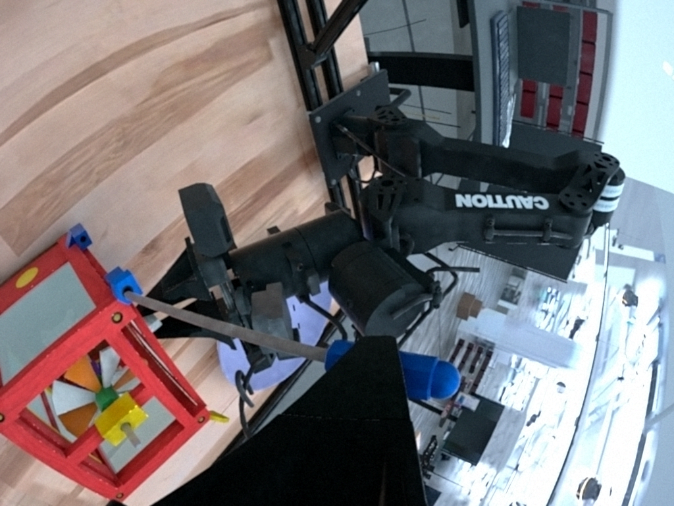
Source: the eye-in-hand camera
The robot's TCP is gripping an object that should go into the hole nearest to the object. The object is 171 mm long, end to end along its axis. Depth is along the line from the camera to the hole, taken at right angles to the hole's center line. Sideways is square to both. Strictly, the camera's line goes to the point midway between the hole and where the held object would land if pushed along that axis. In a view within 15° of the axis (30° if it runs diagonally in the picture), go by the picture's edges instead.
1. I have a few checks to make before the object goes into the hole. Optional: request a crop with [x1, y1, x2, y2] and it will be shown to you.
[70, 240, 170, 340]
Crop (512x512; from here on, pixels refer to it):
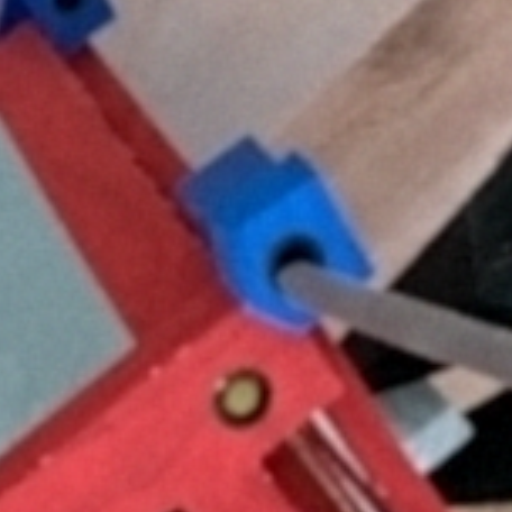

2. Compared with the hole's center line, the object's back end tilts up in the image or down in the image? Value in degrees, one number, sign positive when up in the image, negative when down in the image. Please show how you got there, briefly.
Leading end at (286, 278)
30 mm back along its center line: (421, 328)
If it were straight, that would be at (395, 398)
The difference has a component of 66.3 px up in the image
At about 9.97 px/mm, that's 66.3 / 9.97 = 6.6 mm
Its back end leans asin(6.6 / 30) = 13° that way, so its leading end points down in the image
Answer: +13

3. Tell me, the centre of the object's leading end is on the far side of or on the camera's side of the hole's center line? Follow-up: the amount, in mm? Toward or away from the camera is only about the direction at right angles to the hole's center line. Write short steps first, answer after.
Leading end at (286, 278), hole at (295, 264)
Gap along the axis ≈ 4.8 mm
Pushed straight in, it lands at (271, 261)
Its miss has a component of 18.9 px towards the camera
Scale that way ≈ 7.56 px/mm
Offset = 18.9 / 7.56 = 2.5 mm
Answer: 2.5 mm to the camera's side

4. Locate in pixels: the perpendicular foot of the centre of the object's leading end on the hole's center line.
(310, 281)

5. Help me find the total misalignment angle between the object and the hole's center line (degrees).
14
